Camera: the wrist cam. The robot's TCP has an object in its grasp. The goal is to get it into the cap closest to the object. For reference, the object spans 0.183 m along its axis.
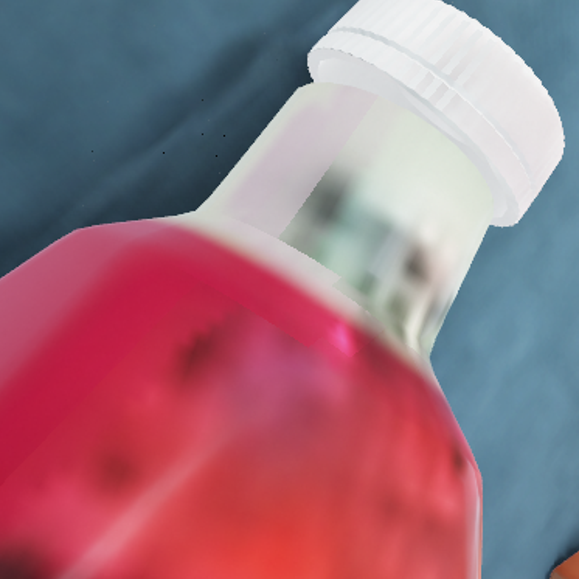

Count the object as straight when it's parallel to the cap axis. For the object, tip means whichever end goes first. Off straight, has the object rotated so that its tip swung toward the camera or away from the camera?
Away from the camera
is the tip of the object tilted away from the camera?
yes
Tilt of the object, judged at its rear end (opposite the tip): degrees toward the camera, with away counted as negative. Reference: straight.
9°
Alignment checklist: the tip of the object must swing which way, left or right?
right
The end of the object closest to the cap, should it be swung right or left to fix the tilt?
It should be swung right.
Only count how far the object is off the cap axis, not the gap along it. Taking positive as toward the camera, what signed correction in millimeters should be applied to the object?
-2 mm
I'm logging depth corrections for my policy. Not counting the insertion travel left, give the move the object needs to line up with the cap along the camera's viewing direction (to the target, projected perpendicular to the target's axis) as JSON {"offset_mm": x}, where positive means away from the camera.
{"offset_mm": 2}
